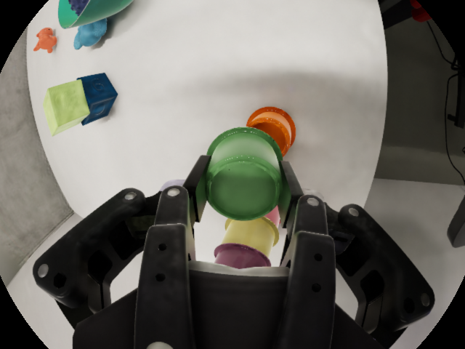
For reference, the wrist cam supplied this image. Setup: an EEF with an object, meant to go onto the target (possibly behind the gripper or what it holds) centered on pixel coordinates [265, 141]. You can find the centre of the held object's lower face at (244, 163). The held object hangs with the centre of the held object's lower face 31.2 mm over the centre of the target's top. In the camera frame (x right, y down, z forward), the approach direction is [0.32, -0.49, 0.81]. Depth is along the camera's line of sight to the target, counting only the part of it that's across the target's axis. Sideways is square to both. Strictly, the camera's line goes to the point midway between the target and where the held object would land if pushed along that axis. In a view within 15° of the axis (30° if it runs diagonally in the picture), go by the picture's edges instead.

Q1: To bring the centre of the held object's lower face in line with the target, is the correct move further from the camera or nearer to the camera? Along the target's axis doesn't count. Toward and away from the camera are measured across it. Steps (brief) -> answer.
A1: Leading end at (244, 163), target at (265, 141)
Gap along the axis ≈ 31.2 mm
Pushed straight on, it lands at (253, 148)
Its miss has a component of 11.2 px further from the camera
Scale that way ≈ 1.07 px/mm
Offset = 11.2 / 1.07 = 10.5 mm
So: nearer
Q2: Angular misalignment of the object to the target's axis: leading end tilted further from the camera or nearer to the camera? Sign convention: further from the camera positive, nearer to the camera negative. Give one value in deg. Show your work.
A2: Leading end at (244, 163)
30 mm back along its center line: (243, 187)
If it were straight, that would be at (230, 187)
The difference has a component of 4.7 px nearer to the camera
At about 1.38 px/mm, that's 4.7 / 1.38 = 3.4 mm
Its rear end leans asin(3.4 / 30) = 7° that way, so its leading end points further from the camera
So: 7
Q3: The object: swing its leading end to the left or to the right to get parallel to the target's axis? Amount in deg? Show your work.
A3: Leading end at (244, 163)
30 mm back along its center line: (243, 187)
If it were straight, that would be at (230, 187)
The difference has a component of 11.7 px to the right
At about 1.76 px/mm, that's 11.7 / 1.76 = 6.6 mm
Its rear end leans asin(6.6 / 30) = 13° that way, so its leading end points to the left
So: right, 13°
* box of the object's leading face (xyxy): [206, 126, 282, 195]
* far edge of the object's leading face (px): (230, 192)
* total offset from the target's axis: 12.4 mm
